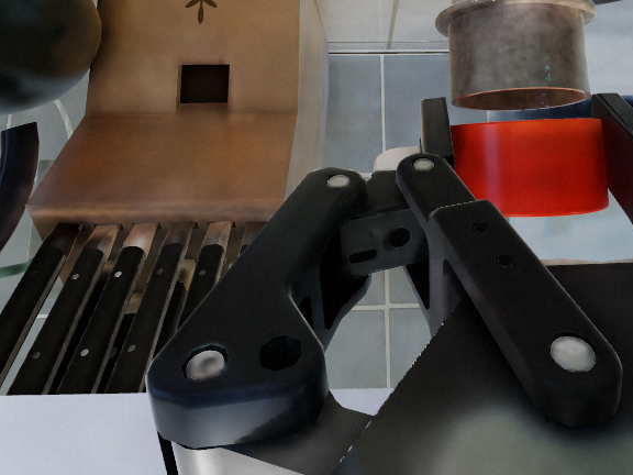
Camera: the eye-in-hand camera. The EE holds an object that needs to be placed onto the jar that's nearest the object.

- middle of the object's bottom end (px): (521, 123)
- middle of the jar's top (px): (519, 100)
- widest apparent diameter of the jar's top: 140 px
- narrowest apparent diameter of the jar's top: 23 px
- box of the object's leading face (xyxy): [445, 118, 600, 127]
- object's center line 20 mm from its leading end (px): (526, 195)
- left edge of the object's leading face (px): (446, 126)
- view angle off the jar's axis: 81°
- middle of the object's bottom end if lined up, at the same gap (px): (521, 120)
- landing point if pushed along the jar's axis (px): (519, 103)

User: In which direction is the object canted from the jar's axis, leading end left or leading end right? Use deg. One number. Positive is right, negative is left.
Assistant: 0

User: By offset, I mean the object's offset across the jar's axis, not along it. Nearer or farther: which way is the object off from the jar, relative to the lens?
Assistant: Farther

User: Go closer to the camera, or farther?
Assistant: Closer.

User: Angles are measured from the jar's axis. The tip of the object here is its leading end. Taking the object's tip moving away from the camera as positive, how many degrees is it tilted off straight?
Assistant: -5°

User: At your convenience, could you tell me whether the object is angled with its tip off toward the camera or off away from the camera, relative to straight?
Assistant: Toward
